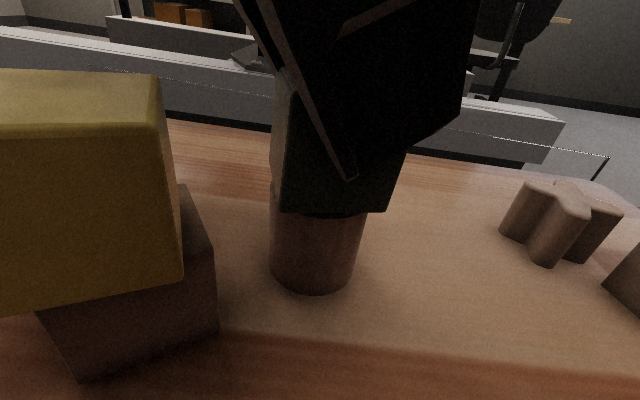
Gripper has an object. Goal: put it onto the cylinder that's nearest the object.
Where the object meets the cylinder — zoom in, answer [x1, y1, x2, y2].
[200, 120, 410, 330]
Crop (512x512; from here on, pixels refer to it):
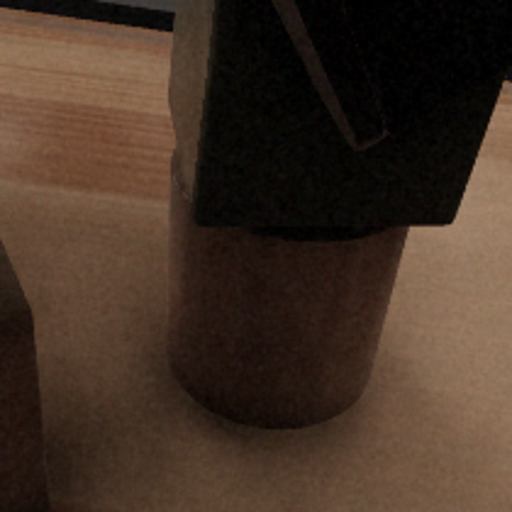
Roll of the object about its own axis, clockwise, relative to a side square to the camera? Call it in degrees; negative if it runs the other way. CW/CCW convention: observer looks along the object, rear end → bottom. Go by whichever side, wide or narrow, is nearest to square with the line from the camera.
-18
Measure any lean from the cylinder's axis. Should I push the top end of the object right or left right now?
Left
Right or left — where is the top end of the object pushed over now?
It is pushed over to the right.
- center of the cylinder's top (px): (295, 167)
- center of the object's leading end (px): (300, 158)
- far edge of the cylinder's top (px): (304, 111)
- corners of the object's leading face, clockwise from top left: (166, 98), (380, 106), (458, 227), (187, 229)
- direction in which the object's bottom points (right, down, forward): [-0.15, 0.82, 0.55]
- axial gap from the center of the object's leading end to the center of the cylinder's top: 1.2 mm
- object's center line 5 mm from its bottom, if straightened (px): (306, 119)
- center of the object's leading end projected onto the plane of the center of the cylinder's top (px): (298, 167)
